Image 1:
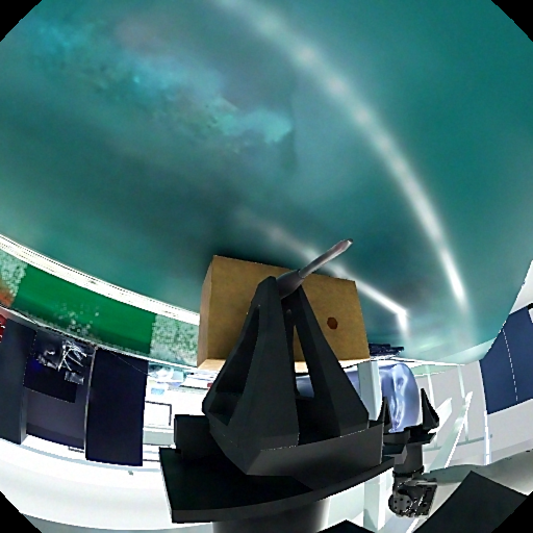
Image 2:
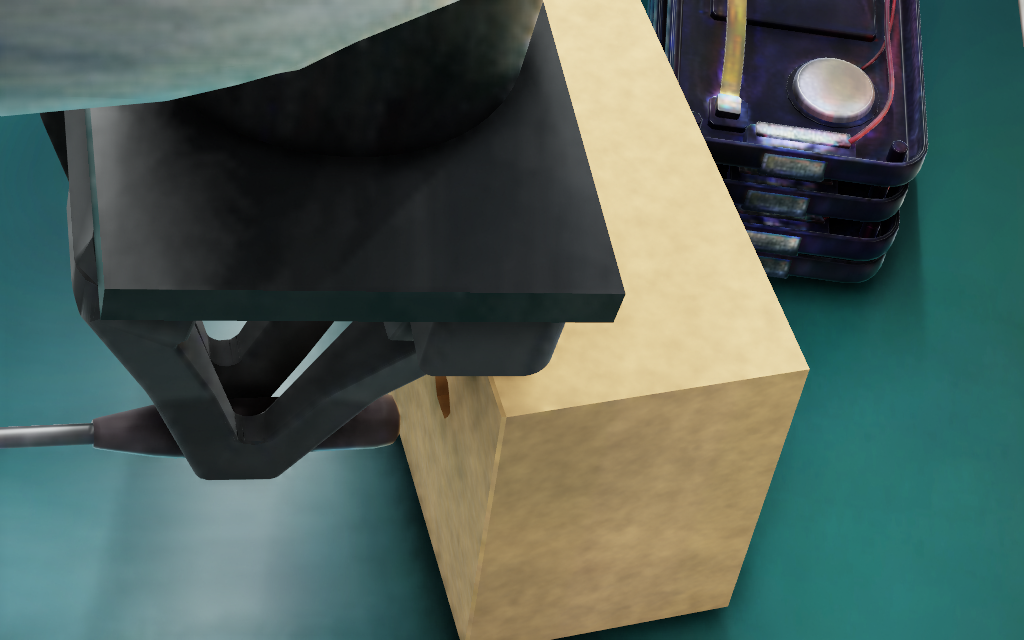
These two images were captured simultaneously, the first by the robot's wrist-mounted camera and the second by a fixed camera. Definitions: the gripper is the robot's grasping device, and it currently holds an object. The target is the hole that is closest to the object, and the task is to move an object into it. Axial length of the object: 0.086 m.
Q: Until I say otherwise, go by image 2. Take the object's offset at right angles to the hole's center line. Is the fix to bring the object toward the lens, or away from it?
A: Toward the lens, 4.5 mm.
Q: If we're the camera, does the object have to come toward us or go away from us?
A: toward us
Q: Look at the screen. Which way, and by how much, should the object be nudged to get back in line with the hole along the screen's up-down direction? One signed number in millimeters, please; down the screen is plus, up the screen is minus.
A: -4.1 mm
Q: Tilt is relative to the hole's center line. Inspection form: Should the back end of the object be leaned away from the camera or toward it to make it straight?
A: The back end should be leaned 5° away from the camera.
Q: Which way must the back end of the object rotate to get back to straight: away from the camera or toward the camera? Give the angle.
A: Away from the camera, 5°
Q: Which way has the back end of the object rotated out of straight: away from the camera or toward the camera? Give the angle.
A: Toward the camera, 5°
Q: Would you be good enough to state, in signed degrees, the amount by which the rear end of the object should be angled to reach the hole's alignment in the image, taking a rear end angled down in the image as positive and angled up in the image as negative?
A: +6°
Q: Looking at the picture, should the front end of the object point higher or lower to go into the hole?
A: higher
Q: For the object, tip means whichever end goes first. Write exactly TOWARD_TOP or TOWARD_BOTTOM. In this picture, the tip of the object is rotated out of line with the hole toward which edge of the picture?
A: TOWARD_BOTTOM
